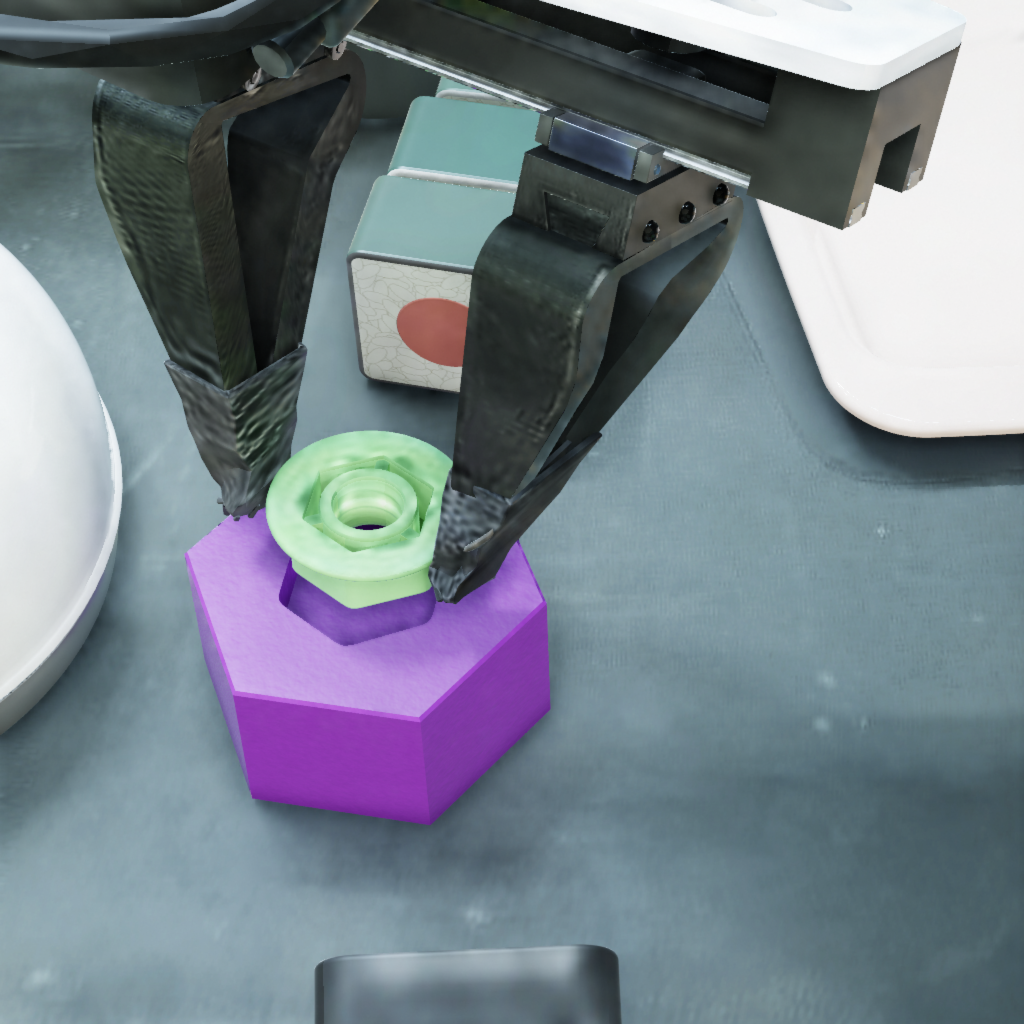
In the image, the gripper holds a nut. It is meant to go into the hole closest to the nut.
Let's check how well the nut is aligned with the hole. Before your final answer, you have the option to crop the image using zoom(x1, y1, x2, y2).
zoom(230, 430, 520, 720)
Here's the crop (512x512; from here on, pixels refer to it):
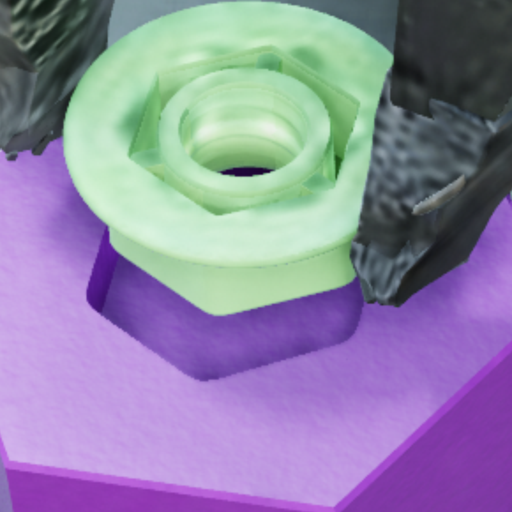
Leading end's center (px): (247, 216)
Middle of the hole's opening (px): (235, 258)
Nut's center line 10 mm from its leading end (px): (245, 145)
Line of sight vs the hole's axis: 38°
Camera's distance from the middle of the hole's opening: 49.5 cm
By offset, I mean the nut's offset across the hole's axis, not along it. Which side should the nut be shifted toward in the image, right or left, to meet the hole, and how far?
Left, 2 mm
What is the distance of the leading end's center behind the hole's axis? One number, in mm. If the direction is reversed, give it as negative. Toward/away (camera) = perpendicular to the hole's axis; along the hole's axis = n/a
2
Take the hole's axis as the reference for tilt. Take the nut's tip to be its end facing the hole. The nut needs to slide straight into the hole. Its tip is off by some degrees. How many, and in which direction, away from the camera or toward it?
4 degrees, toward the camera.
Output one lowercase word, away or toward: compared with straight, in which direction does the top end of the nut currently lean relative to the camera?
away
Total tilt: 5°
